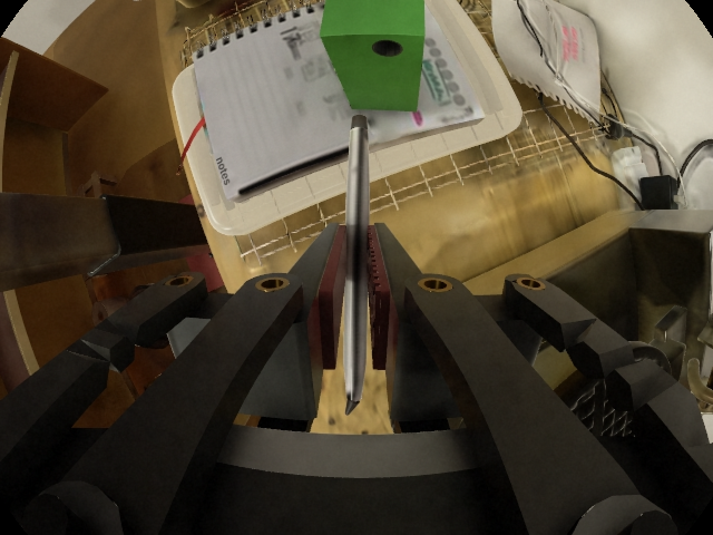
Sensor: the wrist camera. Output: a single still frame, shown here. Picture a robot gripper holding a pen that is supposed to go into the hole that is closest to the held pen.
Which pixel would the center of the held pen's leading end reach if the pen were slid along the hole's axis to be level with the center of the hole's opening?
(364, 57)

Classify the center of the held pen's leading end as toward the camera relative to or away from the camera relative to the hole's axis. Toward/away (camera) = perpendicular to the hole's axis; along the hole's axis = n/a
away

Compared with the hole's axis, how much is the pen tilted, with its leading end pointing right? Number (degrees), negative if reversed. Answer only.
-3

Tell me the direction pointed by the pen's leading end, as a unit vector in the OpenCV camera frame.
[0.02, -1.00, -0.06]

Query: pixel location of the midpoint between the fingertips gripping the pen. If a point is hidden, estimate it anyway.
(356, 249)

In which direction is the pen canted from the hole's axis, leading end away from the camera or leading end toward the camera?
away

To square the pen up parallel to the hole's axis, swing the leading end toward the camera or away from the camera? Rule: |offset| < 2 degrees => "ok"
toward

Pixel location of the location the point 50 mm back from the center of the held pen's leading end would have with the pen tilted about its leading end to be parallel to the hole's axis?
(351, 220)

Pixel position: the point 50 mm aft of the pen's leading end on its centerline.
(357, 220)

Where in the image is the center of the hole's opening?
(387, 48)

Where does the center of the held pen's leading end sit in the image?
(359, 117)

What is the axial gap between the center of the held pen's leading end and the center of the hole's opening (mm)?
35.2 mm
